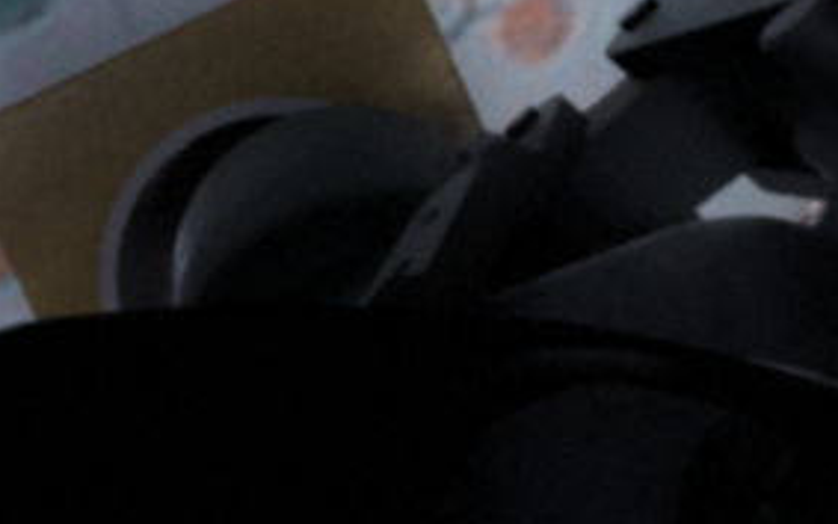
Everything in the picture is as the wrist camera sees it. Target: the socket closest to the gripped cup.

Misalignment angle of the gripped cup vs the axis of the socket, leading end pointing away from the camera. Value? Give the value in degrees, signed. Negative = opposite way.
-4
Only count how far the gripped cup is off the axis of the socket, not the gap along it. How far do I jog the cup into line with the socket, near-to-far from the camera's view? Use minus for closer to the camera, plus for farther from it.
+4 mm
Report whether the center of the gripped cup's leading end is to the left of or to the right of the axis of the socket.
right
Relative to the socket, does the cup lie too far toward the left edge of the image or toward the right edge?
It lies too far toward the right edge.
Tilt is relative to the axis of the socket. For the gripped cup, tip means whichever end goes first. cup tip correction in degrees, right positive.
5
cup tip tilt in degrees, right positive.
-5
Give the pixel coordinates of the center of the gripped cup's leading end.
(347, 275)
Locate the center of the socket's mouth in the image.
(282, 282)
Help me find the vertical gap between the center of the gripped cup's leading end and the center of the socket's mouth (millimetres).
5 mm
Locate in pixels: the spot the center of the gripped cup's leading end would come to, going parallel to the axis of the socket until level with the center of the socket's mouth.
(346, 268)
